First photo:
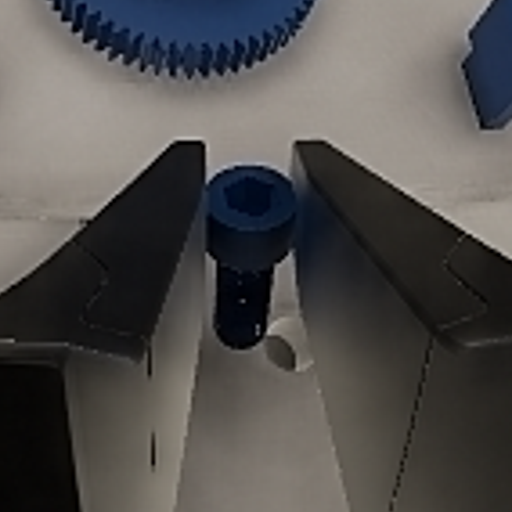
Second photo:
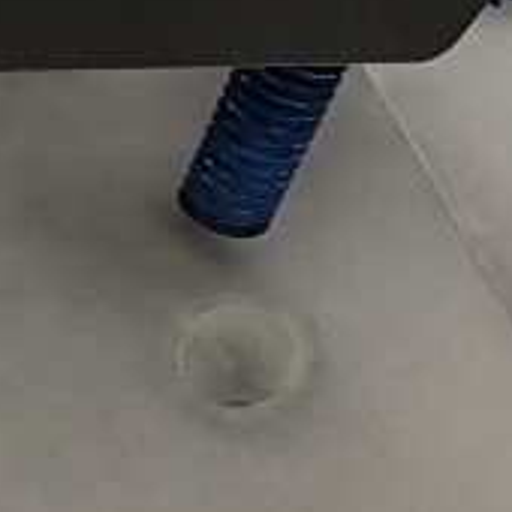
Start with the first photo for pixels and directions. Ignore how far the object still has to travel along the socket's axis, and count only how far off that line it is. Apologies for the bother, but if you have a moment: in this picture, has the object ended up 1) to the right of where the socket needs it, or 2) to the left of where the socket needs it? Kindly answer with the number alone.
2

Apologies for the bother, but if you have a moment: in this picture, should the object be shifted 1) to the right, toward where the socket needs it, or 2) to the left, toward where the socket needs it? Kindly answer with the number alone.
1

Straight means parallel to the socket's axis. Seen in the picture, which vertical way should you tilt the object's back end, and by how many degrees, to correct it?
Down, 24.0°

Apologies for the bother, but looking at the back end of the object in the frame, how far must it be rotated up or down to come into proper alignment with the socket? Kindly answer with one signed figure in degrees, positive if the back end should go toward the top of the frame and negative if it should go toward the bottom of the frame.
-24.0°

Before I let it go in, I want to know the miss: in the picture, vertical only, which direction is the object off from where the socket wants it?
Up

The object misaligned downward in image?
No

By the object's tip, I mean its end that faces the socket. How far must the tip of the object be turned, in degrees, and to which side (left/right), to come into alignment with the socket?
8.2 degrees, left

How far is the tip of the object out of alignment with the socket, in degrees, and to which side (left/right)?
8.2 degrees, right
